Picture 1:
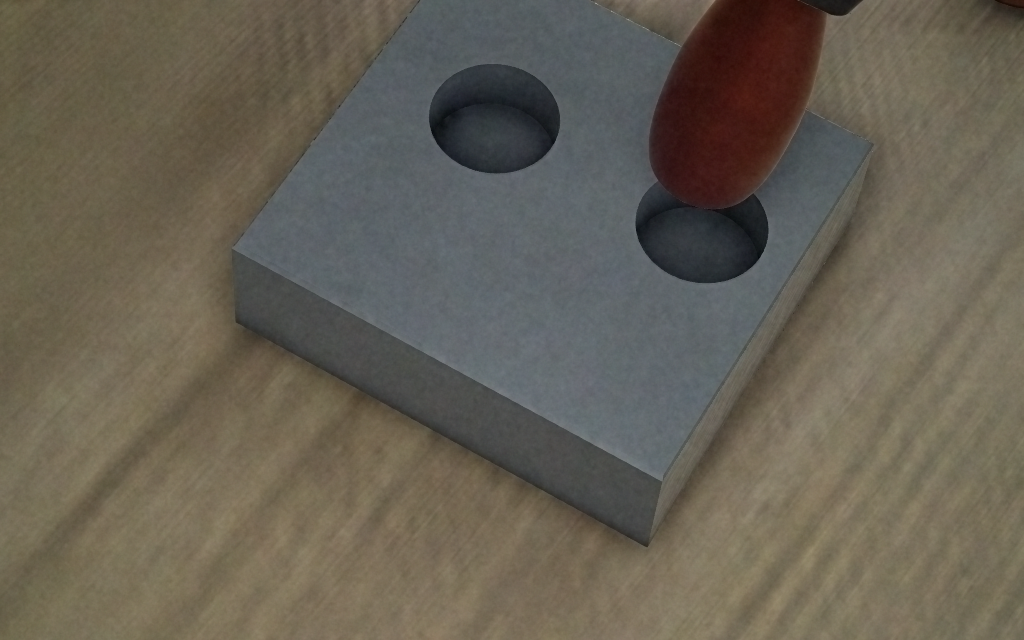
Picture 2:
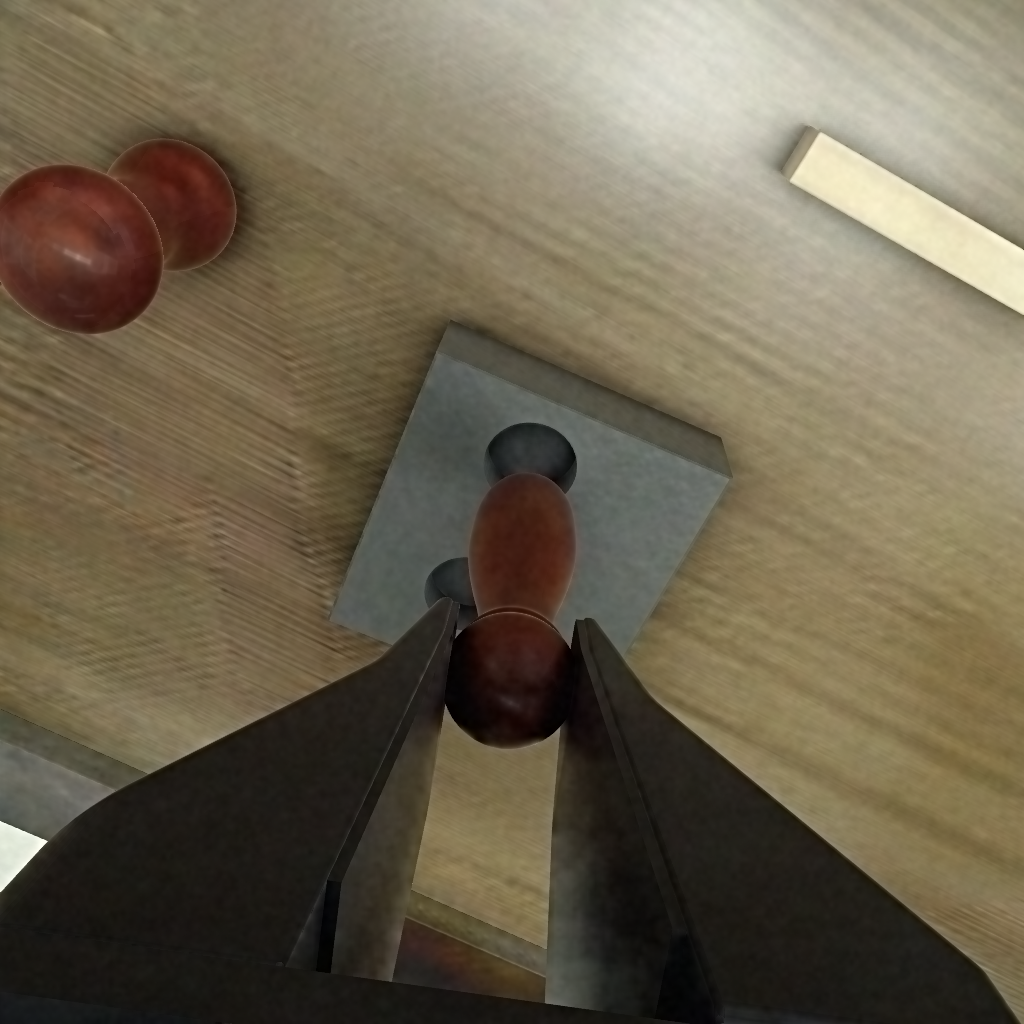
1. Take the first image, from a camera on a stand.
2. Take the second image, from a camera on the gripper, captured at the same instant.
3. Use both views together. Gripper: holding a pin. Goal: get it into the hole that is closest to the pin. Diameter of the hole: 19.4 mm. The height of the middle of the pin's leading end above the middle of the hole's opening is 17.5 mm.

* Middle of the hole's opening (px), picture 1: x=702, y=225
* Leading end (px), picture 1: x=704, y=160
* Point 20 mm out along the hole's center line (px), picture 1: x=718, y=150
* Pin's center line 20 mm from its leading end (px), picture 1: x=740, y=84
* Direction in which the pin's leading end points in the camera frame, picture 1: [-0.18, 0.46, 0.87]
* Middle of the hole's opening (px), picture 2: x=530, y=466
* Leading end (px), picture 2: x=526, y=511
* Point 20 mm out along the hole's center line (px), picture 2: x=524, y=510
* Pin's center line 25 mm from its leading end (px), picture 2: x=521, y=562
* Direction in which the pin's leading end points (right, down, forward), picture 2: [0.05, -0.34, 0.94]
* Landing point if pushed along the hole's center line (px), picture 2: x=531, y=473
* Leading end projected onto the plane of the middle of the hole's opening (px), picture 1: x=690, y=225
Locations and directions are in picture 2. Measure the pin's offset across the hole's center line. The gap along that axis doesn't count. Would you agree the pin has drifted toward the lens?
No
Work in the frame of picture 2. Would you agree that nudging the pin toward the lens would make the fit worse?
No
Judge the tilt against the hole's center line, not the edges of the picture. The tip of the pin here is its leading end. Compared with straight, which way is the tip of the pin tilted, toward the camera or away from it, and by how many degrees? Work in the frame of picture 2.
Away from the camera, 7°
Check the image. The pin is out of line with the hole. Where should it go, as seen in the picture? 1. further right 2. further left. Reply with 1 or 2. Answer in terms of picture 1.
1
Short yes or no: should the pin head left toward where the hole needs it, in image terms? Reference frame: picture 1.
No
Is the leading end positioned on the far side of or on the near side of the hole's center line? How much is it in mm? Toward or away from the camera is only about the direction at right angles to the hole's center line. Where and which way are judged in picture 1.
0 mm
